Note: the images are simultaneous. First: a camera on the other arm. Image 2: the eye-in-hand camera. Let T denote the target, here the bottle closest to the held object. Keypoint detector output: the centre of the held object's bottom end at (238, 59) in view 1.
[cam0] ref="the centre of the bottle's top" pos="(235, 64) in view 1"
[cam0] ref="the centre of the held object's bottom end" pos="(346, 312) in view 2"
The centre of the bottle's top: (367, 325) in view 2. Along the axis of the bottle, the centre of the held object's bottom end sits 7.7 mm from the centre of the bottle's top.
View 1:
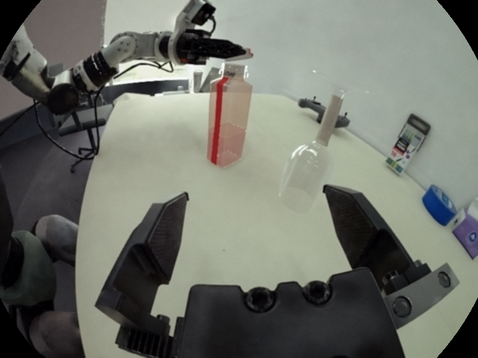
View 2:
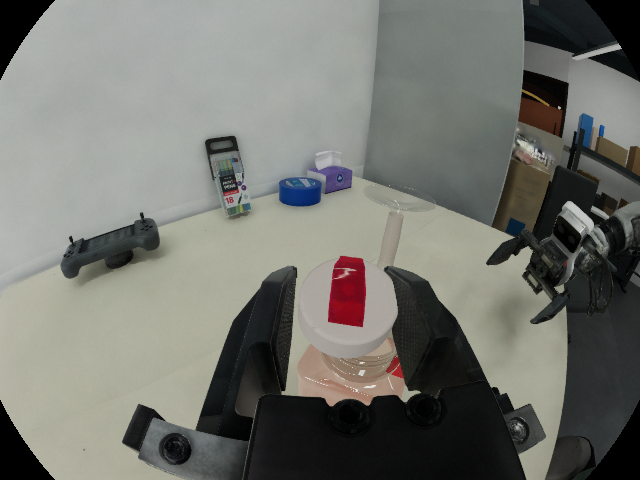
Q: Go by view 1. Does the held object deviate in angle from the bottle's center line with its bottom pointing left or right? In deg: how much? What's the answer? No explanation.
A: 16 deg right
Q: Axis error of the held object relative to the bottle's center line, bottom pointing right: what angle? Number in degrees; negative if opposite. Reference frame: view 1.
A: 16
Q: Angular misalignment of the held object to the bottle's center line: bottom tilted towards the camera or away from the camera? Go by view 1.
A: towards
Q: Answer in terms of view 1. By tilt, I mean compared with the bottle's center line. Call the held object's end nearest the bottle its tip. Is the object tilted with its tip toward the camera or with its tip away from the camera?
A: It's tilted 7° with its tip toward the camera.
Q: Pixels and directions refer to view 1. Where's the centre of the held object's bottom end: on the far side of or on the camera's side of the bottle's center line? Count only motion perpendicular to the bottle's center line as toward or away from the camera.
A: far side
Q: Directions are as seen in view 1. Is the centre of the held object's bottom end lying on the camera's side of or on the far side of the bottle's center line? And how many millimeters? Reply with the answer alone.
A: 9.8 mm to the far side
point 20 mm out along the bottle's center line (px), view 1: (237, 51)
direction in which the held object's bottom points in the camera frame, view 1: [0.14, 0.84, 0.52]
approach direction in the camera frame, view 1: [-0.14, 0.77, 0.62]
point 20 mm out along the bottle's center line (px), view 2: (376, 292)
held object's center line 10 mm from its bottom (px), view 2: (349, 301)
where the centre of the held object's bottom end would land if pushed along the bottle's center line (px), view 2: (344, 324)
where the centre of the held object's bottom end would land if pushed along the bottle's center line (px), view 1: (237, 64)
